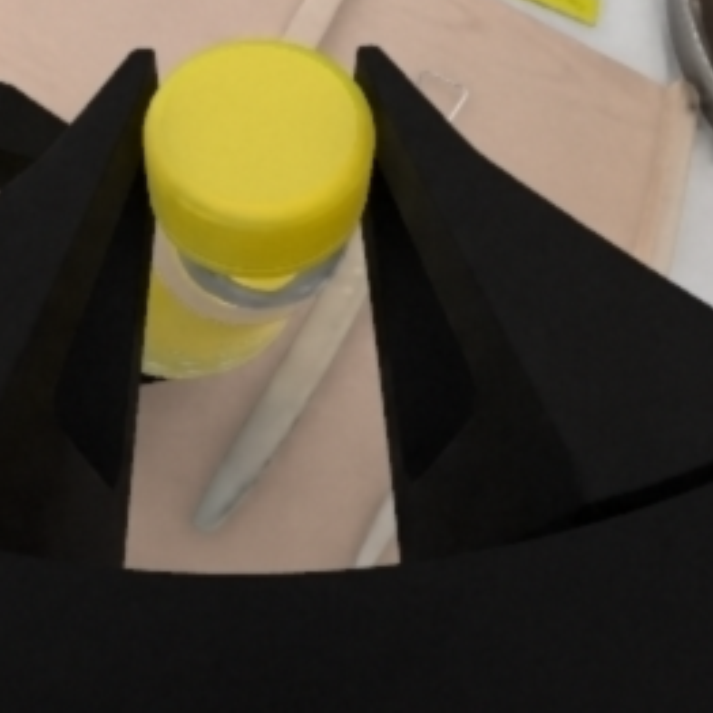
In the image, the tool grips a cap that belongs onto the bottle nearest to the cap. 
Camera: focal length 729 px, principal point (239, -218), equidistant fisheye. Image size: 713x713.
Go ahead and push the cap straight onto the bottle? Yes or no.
No. Swing the cap's back end 12° right and 16° down in the image, pivoting on its leading end. Move the cap 3.3 mm right and 4.7 mm down in the image. Then guide it straight on.
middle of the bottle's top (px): (269, 222)
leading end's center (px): (258, 184)
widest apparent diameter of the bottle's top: 164 px
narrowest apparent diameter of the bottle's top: 154 px
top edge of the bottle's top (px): (268, 145)
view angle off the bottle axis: 17°
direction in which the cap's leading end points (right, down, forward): [0.01, 0.86, 0.51]
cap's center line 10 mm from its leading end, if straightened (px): (275, 170)
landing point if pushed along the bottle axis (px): (248, 193)
